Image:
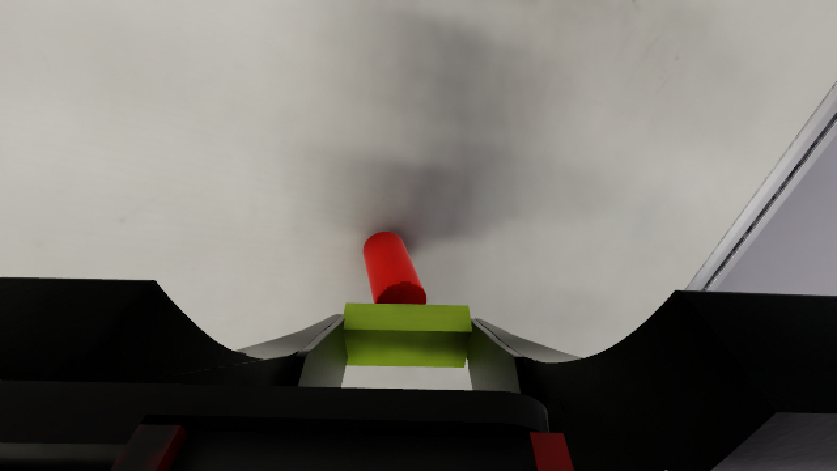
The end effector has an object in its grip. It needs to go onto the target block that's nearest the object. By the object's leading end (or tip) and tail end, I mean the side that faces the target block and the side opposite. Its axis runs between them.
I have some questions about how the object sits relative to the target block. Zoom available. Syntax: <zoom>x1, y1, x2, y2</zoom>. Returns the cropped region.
<zoom>310, 230, 490, 410</zoom>
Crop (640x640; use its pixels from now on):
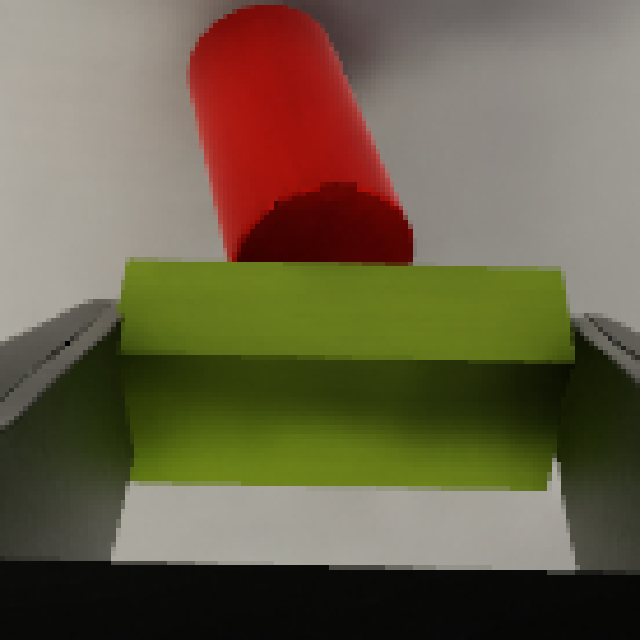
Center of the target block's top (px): x=324, y=263
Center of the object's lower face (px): x=343, y=331
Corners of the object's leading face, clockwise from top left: x=126, y=256, x=563, y=266, x=537, y=397, x=144, y=389
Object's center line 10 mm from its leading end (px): x=342, y=403
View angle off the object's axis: 53°
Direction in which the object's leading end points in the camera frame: [-0.01, -0.63, 0.78]
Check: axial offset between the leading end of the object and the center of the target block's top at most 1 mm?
No
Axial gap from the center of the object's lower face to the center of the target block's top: 13.1 mm
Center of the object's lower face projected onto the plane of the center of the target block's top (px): x=321, y=262
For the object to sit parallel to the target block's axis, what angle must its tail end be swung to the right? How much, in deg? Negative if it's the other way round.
16
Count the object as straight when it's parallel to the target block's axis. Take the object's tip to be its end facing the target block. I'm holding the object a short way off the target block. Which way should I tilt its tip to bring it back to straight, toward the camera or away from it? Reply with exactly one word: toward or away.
away
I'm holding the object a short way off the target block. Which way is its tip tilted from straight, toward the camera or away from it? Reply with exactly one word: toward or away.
toward
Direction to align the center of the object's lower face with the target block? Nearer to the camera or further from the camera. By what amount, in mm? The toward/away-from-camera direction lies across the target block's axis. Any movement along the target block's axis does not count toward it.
Further, 0.2 mm
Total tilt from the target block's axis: 17°
